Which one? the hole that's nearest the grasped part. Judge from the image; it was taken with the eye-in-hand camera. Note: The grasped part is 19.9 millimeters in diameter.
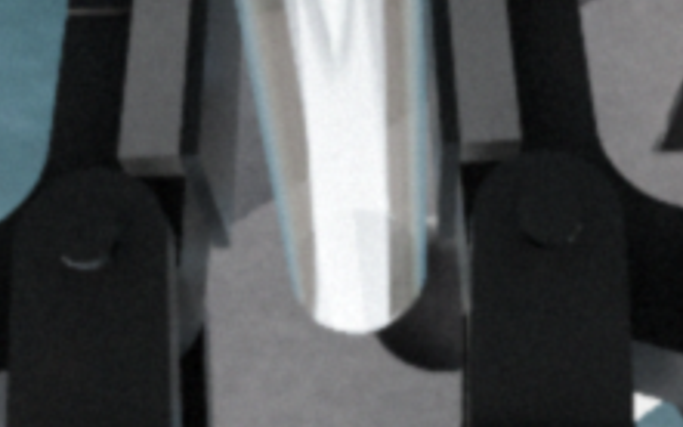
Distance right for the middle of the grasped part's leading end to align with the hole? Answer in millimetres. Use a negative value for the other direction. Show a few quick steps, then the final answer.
Leading end at (358, 267), hole at (442, 291)
Gap along the axis ≈ 7.8 mm
Pushed straight in, it lands at (362, 283)
Its miss has a component of 76.3 px left
Scale that way ≈ 6.6 px/mm
Offset = 76.3 / 6.6 = 11.6 mm
Answer: 11.6
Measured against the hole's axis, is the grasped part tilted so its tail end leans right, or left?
right
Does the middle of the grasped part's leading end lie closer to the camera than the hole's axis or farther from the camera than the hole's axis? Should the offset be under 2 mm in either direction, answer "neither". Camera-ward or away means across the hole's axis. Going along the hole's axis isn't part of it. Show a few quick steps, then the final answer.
Leading end at (358, 267), hole at (442, 291)
Gap along the axis ≈ 7.8 mm
Pushed straight in, it lands at (362, 283)
Its miss has a component of 24.9 px farther from the camera
Scale that way ≈ 6.51 px/mm
Offset = 24.9 / 6.51 = 3.8 mm
Answer: farther
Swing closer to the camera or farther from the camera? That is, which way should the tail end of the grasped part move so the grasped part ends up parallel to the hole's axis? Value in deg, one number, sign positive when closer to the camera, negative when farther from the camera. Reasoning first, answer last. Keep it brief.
Leading end at (358, 267)
50 mm back along its center line: (339, 81)
If it were straight, that would be at (318, 135)
The difference has a component of 51.1 px farther from the camera
At about 7.97 px/mm, that's 51.1 / 7.97 = 6.4 mm
Its tail end leans asin(6.4 / 50) = 7° that way, so its leading end points closer to the camera
Answer: 7
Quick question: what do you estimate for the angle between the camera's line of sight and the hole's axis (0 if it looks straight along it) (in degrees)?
16°
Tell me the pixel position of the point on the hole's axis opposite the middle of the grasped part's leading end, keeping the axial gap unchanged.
(440, 276)
